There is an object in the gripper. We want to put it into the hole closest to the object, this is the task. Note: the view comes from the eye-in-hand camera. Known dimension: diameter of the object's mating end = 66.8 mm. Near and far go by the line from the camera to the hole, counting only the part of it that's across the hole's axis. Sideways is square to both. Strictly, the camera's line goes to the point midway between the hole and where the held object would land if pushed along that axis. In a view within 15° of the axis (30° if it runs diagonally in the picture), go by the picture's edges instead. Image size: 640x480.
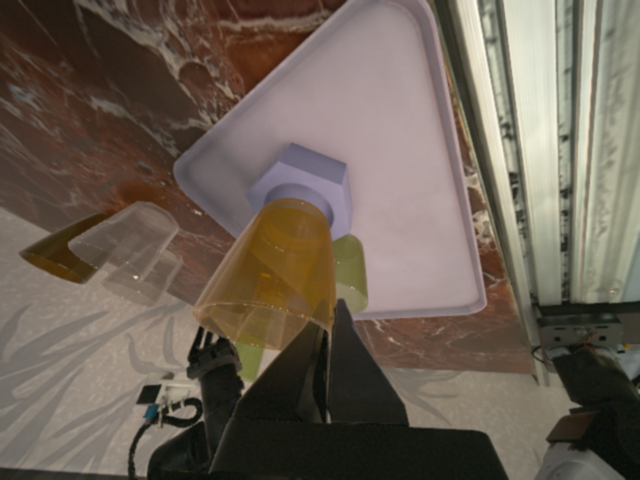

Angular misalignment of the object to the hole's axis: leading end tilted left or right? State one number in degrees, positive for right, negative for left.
-6

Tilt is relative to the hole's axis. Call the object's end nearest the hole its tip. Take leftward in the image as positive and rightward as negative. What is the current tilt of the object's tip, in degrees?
6°

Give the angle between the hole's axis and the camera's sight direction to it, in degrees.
44

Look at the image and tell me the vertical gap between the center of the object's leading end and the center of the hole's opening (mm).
18.9

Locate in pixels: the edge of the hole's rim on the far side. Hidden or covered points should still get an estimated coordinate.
(289, 235)

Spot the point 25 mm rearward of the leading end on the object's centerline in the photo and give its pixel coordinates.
(289, 245)

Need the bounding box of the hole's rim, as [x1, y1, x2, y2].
[263, 183, 333, 239]

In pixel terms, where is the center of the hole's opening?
(298, 214)

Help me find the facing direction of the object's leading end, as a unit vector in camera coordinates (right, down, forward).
[0.10, -0.75, 0.65]

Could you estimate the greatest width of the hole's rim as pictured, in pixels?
73

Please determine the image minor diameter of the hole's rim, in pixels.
52

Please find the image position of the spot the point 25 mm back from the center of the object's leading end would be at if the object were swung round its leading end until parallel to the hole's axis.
(286, 245)

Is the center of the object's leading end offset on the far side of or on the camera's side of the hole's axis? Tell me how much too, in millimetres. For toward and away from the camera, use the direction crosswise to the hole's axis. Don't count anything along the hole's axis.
5.9 mm to the camera's side

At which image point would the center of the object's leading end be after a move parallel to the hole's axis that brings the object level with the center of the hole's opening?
(300, 210)

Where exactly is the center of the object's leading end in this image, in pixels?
(294, 224)
